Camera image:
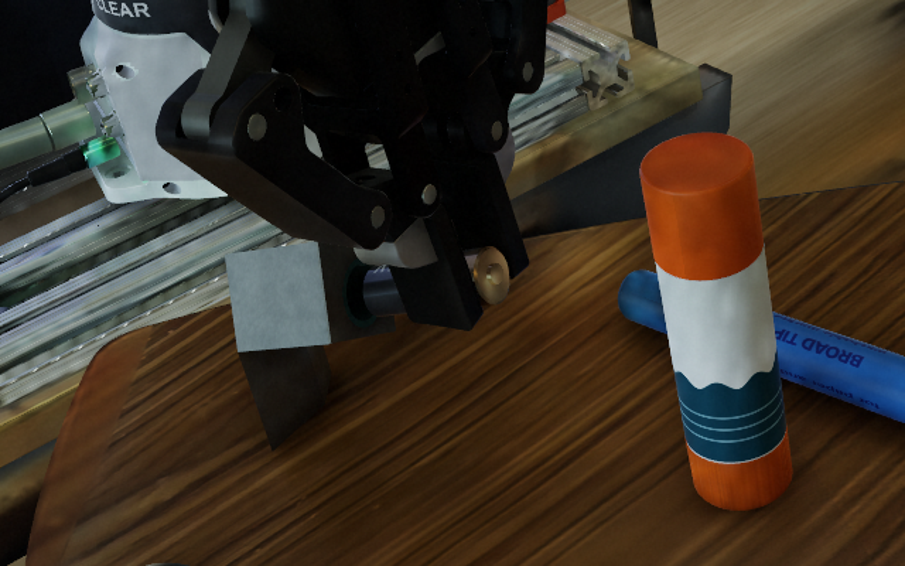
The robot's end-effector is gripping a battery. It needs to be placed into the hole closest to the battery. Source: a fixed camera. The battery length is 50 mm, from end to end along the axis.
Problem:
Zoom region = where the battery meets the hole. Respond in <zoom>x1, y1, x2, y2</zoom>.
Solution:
<zoom>270, 170, 550, 450</zoom>
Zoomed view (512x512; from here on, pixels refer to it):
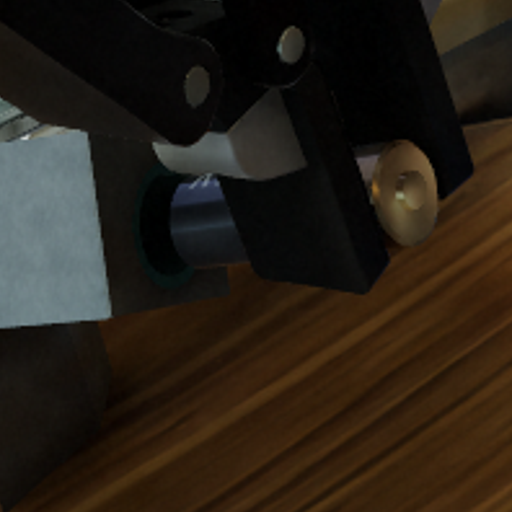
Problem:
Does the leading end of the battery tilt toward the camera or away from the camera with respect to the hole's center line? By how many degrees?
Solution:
Away, 8.1°
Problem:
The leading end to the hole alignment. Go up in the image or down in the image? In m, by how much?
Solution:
0.000 m
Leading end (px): (197, 220)
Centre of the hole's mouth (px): (168, 224)
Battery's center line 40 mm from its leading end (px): (370, 195)
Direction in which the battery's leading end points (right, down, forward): [-0.67, 0.10, 0.74]
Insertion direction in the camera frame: [-0.77, 0.08, 0.64]
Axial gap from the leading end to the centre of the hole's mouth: 0.006 m
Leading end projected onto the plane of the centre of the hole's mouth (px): (167, 223)
